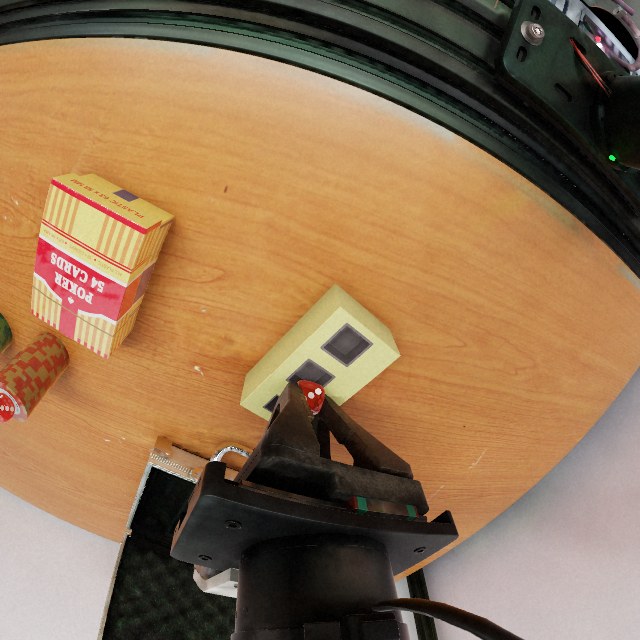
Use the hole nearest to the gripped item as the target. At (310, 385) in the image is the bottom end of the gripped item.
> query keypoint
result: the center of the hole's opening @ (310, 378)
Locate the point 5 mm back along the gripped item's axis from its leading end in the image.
(308, 393)
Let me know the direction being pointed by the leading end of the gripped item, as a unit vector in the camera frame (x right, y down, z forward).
[0.24, -0.85, 0.46]
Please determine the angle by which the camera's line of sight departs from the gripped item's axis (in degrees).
74
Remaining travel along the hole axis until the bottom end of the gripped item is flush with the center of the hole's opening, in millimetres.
6 mm
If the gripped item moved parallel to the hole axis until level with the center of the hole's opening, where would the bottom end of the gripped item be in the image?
(310, 379)
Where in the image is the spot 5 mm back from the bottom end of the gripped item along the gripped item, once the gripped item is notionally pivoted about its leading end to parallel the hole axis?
(310, 390)
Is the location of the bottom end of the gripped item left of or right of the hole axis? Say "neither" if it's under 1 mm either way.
neither
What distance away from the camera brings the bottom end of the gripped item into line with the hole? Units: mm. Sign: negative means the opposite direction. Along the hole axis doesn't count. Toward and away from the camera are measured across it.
0
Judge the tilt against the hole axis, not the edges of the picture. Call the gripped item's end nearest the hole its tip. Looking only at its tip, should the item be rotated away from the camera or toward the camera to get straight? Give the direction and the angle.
Away from the camera, 32°
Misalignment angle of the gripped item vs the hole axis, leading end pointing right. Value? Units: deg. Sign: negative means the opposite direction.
16
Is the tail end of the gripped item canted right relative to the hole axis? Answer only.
no
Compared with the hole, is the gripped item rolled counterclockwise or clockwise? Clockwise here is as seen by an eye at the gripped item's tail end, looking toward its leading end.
counterclockwise
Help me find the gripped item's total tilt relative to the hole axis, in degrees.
36
